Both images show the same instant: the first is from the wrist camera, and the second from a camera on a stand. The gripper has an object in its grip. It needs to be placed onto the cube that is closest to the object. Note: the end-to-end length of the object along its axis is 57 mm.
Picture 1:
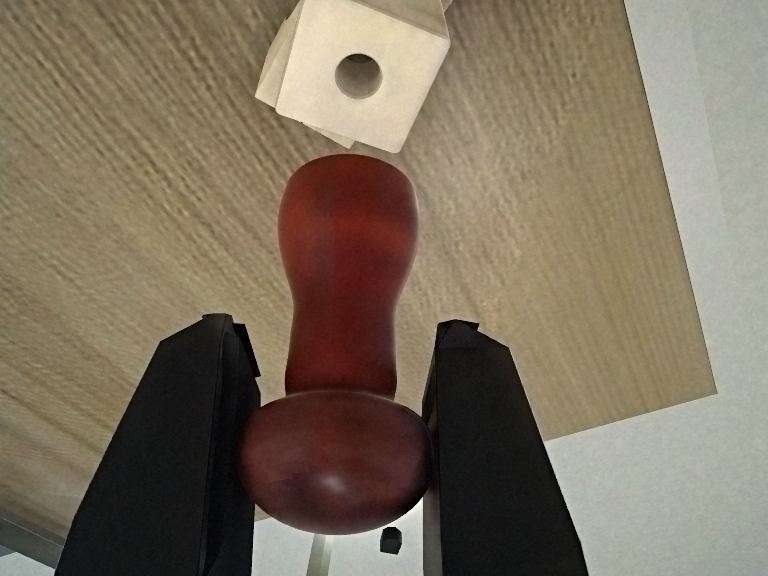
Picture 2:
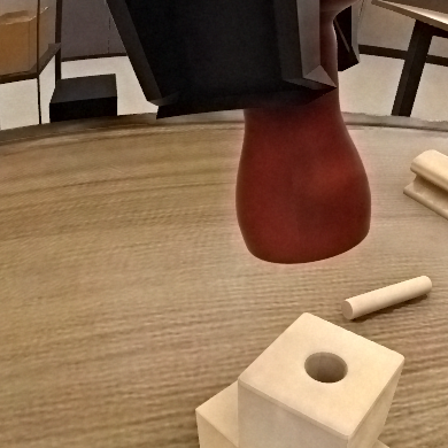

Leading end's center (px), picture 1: x=350, y=197
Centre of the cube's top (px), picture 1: x=358, y=79
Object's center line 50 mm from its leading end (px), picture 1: x=335, y=478
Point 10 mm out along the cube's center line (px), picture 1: x=357, y=101
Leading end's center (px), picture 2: x=308, y=235
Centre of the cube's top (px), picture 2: x=325, y=365
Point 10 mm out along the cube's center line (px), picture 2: x=331, y=331
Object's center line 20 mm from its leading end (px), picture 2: x=294, y=133
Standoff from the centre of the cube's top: 31.5 mm
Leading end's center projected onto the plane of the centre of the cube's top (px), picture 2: x=292, y=355
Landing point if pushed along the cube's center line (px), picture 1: x=354, y=113
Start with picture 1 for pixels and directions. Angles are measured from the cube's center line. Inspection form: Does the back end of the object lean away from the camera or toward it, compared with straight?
The back end leans 16° away from the camera.
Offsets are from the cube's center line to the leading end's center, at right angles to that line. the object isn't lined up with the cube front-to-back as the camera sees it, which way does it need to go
forward, toward the camera
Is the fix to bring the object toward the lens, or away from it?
Toward the lens, 7.8 mm.
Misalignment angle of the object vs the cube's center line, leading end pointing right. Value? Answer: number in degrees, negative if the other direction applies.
1
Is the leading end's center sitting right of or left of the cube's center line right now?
Left
